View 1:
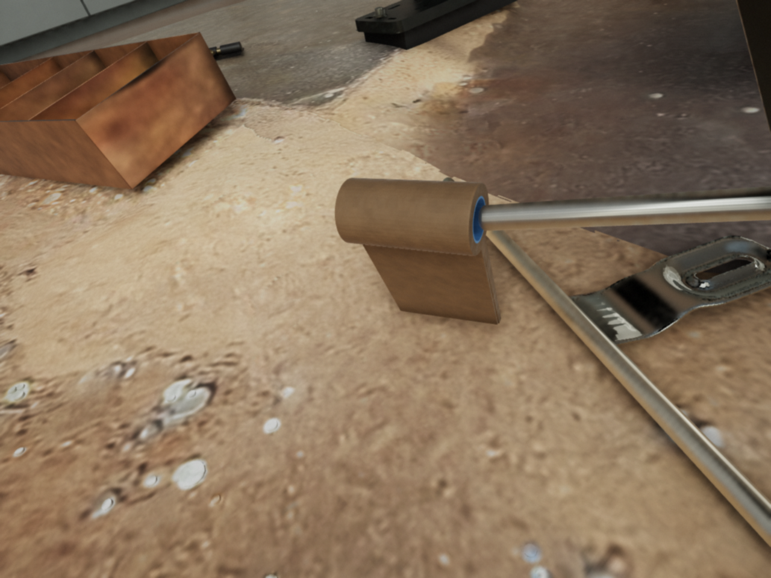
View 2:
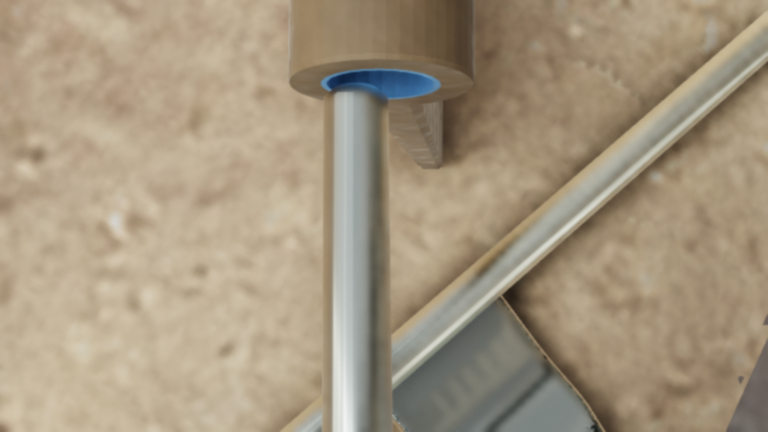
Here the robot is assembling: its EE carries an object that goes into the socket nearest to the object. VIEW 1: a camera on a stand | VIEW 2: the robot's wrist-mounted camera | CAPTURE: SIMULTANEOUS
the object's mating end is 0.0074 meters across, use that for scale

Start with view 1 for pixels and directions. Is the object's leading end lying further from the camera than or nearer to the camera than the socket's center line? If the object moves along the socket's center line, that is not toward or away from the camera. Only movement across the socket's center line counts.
nearer
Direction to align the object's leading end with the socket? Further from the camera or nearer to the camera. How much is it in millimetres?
further, 4.3 mm
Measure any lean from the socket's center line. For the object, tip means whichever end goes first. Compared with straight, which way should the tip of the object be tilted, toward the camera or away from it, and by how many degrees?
Toward the camera, 4°
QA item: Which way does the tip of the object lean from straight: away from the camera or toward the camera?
The tip leans 4° away from the camera.
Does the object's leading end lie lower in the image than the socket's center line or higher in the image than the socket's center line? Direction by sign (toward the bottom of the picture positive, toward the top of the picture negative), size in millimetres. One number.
-0.5
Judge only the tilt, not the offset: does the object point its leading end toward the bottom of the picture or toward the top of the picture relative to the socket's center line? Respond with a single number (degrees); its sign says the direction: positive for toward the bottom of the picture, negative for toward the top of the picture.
7
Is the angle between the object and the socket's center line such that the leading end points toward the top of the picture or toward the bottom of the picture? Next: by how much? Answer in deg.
down, 7°
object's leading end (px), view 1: (481, 218)
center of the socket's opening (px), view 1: (479, 219)
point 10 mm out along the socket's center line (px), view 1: (512, 222)
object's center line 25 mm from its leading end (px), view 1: (572, 213)
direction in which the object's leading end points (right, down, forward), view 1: [-0.86, -0.03, 0.51]
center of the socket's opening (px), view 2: (380, 85)
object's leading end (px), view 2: (355, 91)
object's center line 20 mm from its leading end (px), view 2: (356, 263)
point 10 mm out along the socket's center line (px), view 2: (380, 168)
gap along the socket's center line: 1.6 mm
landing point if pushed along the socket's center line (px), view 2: (355, 77)
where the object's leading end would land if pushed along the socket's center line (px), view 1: (475, 217)
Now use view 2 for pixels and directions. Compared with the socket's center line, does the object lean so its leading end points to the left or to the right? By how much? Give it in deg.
left, 1°
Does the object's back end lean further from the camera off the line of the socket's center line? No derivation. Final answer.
no
